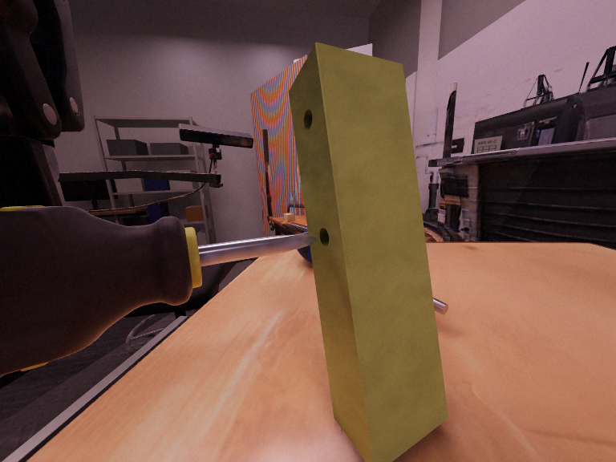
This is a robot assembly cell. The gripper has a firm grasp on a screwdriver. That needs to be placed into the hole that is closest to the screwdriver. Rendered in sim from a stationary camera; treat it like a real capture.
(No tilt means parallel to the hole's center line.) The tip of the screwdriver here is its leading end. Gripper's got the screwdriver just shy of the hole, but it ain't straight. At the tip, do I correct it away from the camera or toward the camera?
Toward

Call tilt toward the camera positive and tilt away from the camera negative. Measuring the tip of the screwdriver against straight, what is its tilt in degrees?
-4°

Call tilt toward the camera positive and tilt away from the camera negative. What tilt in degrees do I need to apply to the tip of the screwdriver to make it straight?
+4°
